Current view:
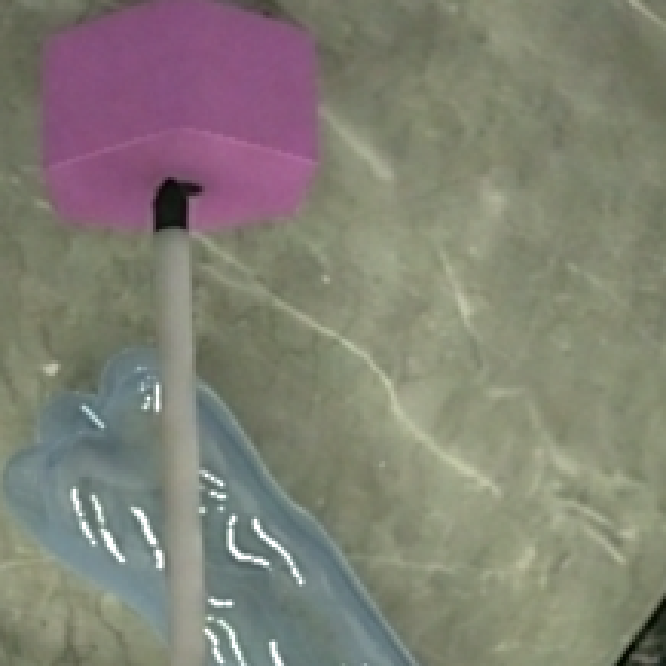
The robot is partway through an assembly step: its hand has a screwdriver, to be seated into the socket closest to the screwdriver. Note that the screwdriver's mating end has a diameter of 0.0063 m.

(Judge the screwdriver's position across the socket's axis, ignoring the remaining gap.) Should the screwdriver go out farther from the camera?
Yes

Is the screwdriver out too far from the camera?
No

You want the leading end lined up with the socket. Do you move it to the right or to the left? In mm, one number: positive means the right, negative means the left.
1.6

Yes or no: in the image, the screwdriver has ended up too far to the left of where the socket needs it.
Yes

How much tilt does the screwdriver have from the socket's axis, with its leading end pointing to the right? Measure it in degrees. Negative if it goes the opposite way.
-0.5

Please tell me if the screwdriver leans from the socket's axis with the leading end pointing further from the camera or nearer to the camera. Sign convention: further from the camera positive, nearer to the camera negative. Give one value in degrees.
8.2
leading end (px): (169,180)
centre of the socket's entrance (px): (179,190)
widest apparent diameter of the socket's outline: 43 px
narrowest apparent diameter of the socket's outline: 15 px
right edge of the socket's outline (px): (201,189)

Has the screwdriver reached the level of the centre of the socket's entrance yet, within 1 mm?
yes
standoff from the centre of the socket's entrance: 0.6 mm
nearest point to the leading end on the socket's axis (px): (179,193)
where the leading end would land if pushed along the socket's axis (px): (169,177)
